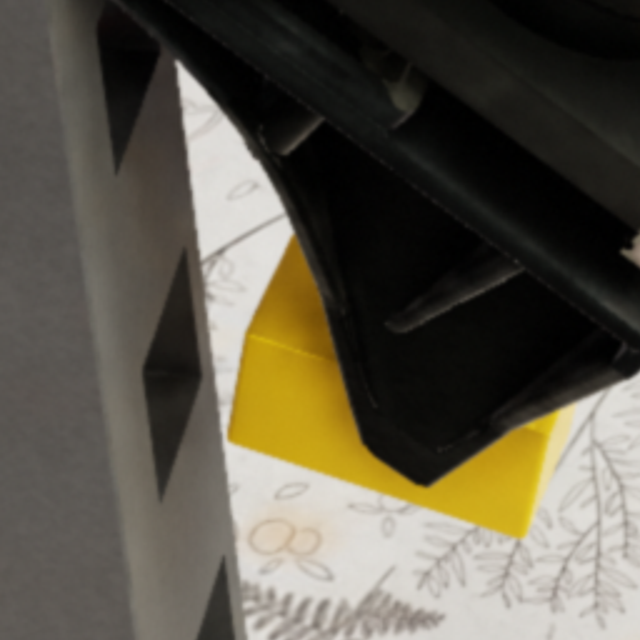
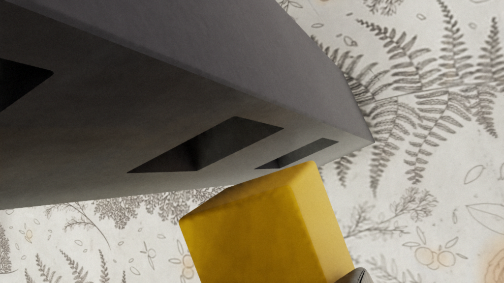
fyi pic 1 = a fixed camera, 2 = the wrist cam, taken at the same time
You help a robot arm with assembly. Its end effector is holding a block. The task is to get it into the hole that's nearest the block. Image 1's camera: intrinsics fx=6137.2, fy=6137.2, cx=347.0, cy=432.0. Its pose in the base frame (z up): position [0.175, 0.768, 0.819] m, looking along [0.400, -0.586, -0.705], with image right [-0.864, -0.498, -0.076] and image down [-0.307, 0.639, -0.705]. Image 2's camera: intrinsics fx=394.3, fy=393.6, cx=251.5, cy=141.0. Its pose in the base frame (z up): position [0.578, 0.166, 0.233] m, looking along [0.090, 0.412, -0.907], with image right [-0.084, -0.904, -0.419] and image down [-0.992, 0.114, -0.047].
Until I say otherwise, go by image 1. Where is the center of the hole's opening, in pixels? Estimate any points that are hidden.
[172, 374]
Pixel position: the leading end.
[258, 335]
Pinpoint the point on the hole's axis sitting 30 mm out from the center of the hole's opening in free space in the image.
[359, 392]
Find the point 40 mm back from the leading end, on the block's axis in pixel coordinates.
[500, 415]
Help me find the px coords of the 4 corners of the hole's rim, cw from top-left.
[185, 243], [202, 378], [160, 505], [141, 370]
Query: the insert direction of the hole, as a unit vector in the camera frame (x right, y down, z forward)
[-0.97, -0.10, 0.20]
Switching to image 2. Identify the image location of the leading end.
[251, 186]
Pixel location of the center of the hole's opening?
[211, 148]
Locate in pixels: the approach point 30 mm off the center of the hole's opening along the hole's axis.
[256, 271]
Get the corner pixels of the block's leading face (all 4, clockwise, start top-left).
[175, 219], [224, 187], [314, 158], [289, 184]
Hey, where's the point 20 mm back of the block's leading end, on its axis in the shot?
[283, 271]
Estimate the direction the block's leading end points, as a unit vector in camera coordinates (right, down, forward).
[-0.35, -0.94, -0.02]
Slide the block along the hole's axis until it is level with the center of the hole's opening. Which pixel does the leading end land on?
[231, 135]
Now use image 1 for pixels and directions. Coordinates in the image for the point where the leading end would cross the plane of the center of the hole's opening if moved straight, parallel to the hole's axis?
[181, 327]
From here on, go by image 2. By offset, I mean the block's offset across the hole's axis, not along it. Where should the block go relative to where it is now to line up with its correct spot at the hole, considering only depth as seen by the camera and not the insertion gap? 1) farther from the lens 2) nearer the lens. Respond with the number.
1
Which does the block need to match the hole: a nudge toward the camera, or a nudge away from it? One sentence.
It needs a nudge away from the camera.
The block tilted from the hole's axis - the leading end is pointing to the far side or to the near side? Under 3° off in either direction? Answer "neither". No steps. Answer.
Near side
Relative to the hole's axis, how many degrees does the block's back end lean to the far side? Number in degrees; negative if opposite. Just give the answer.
13
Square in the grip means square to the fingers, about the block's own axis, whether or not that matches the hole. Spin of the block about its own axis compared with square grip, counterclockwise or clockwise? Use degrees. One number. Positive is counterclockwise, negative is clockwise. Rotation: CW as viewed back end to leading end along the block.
-1
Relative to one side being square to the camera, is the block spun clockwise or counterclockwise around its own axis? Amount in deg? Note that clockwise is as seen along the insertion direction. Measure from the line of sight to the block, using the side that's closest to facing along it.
Counterclockwise, 23°
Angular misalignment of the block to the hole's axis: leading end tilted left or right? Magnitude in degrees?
0°
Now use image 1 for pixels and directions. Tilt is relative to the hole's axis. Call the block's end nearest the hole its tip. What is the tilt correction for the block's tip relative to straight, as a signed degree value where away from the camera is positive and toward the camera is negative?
+5°
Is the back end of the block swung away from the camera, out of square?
Yes
